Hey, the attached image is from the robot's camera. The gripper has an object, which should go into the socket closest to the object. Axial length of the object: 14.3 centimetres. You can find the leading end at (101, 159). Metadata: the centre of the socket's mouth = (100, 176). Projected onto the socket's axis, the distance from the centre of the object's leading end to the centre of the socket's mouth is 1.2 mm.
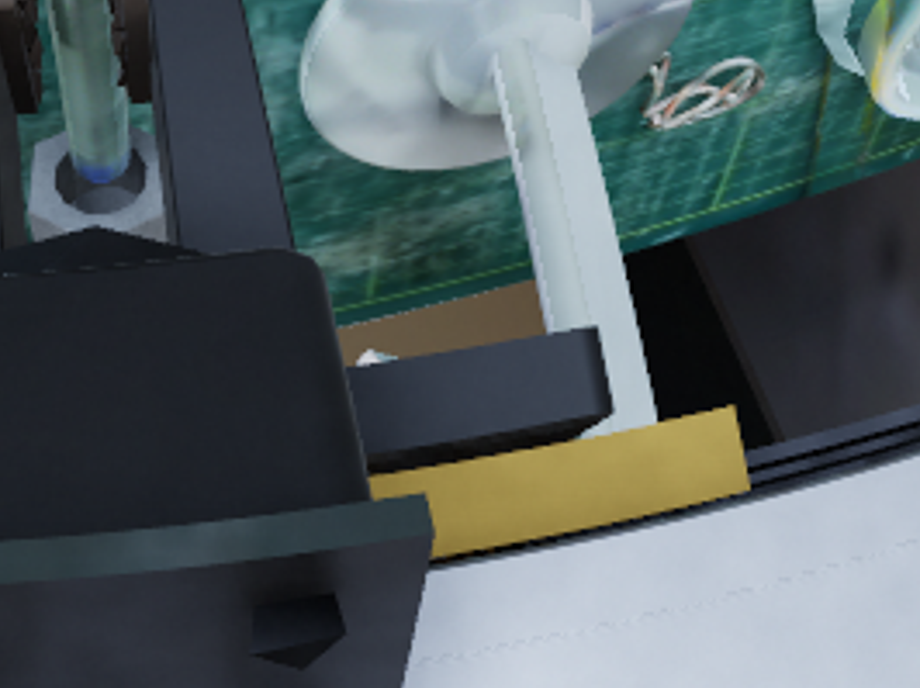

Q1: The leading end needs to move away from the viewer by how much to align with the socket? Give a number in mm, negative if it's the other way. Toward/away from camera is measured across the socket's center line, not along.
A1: -2

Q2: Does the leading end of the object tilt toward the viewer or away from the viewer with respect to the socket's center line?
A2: Away

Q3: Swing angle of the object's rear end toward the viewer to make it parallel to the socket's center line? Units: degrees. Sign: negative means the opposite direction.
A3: -11

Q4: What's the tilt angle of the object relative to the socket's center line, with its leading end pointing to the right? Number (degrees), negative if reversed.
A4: 0
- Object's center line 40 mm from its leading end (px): (86, 43)
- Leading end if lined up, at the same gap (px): (100, 172)
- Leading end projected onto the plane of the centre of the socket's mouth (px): (101, 163)
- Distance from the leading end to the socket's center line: 3 mm
